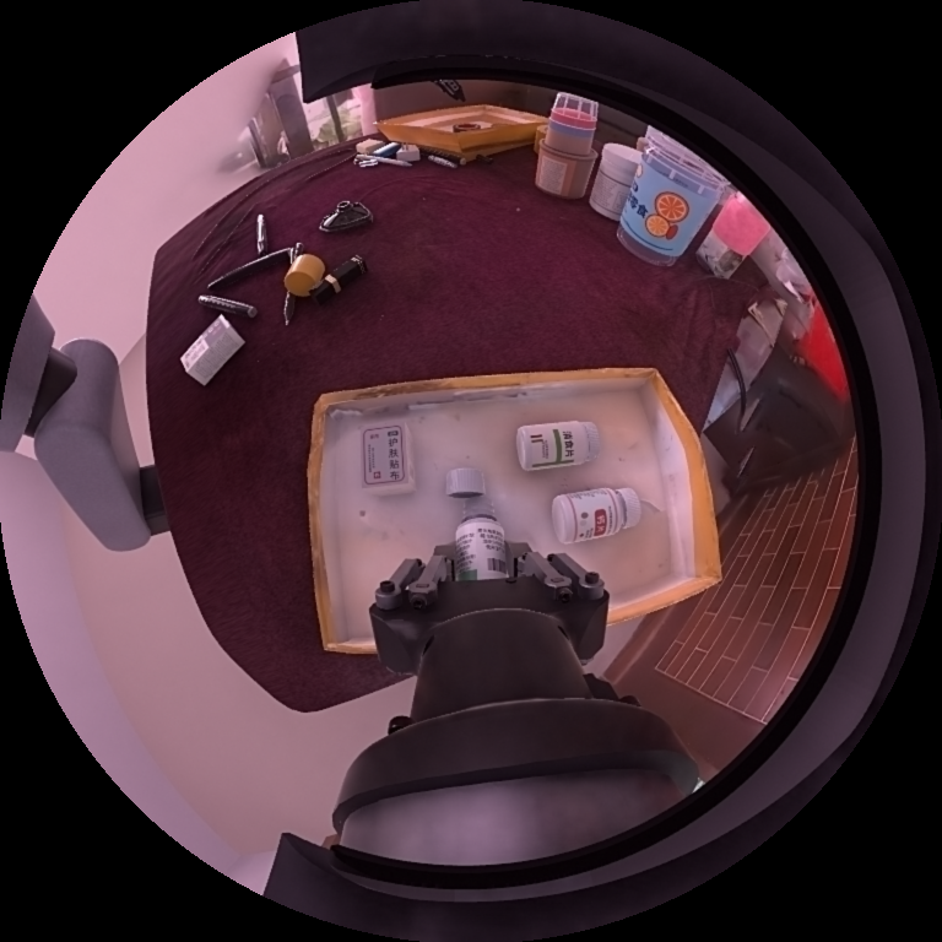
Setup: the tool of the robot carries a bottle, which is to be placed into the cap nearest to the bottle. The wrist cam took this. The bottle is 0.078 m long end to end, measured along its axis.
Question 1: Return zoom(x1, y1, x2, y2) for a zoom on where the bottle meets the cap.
zoom(420, 460, 550, 590)
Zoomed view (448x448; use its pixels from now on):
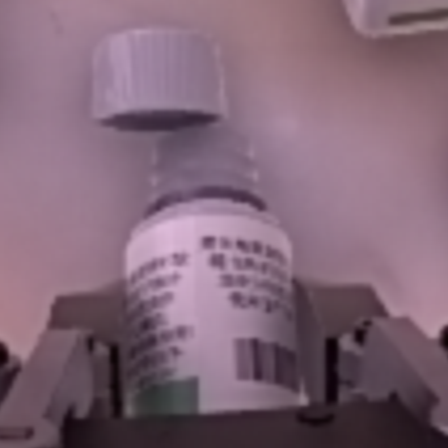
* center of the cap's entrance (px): (159, 120)
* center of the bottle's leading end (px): (202, 152)
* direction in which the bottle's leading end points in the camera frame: [-0.03, -0.79, 0.61]
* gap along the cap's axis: 6.1 mm
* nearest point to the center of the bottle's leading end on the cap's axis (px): (160, 149)
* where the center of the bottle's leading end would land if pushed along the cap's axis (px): (201, 123)
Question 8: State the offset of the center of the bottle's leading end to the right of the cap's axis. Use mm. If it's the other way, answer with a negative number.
9.0
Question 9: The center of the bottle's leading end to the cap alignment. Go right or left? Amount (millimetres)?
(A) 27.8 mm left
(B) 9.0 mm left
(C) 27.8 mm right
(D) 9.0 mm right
B
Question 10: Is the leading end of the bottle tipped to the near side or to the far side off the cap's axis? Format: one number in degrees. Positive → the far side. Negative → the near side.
24
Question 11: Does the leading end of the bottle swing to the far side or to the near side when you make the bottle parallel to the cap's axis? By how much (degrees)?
24° to the near side
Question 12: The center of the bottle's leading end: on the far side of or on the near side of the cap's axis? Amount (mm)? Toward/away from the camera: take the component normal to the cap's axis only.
Hard to tell from this view: probably between 3.0 mm to the far side and 25.0 mm to the far side. I'd look again from closer, or from another side.
